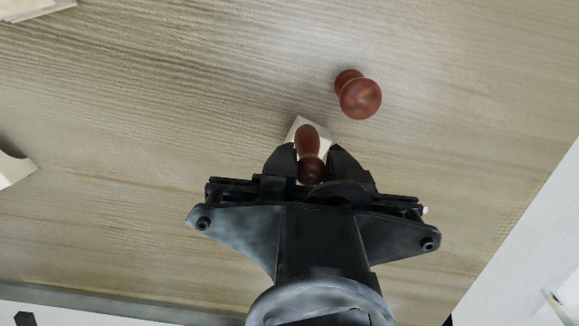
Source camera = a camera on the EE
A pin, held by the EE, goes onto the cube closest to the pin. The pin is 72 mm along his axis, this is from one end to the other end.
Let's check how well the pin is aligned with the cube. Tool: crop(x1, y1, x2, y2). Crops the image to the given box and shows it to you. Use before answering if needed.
crop(240, 70, 370, 200)
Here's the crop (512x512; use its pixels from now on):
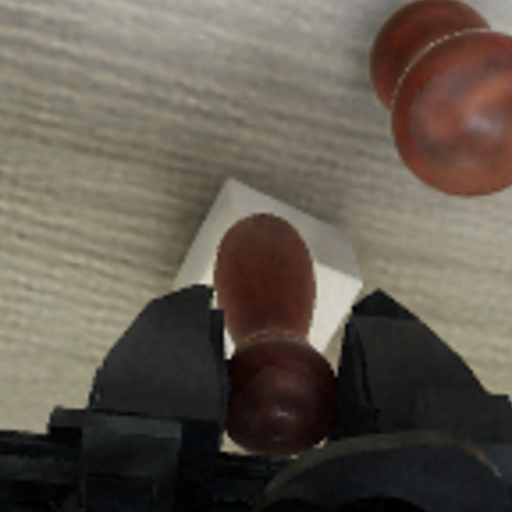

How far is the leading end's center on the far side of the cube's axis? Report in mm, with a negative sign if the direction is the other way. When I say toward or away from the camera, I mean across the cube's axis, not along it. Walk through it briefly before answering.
Leading end at (261,253), cube at (266,312)
Gap along the axis ≈ 1.7 mm
Pushed straight on, it lands at (261,250)
Its miss has a component of 62.4 px closer to the camera
Scale that way ≈ 4.59 px/mm
Offset = 62.4 / 4.59 = 13.6 mm
Answer: -13.6

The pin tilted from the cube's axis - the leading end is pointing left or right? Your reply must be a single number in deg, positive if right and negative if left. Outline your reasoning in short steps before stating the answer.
Leading end at (261,253)
50 mm back along its center line: (272,358)
If it were straight, that would be at (274,371)
The difference has a component of 0.3 px left
At about 6.39 px/mm, that's 0.3 / 6.39 = 0.0 mm
Its back end leans asin(0.0 / 50) = 0° that way
Answer: 0

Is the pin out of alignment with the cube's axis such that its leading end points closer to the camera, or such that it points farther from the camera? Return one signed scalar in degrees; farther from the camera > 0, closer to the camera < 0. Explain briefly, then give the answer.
If it were straight, the pin would be seen about 22° from end-on
It's seen about 19° from end-on
Its back end leans 22 - 19 = 3° closer to the camera, so its leading end points farther from the camera
Answer: +3
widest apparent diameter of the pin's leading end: 87 px
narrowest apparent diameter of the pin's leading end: 82 px
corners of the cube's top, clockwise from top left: (232,222), (365,284), (298,396), (170,340)
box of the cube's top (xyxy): [170, 222, 365, 396]
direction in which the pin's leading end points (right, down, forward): [0.02, -0.42, 0.91]
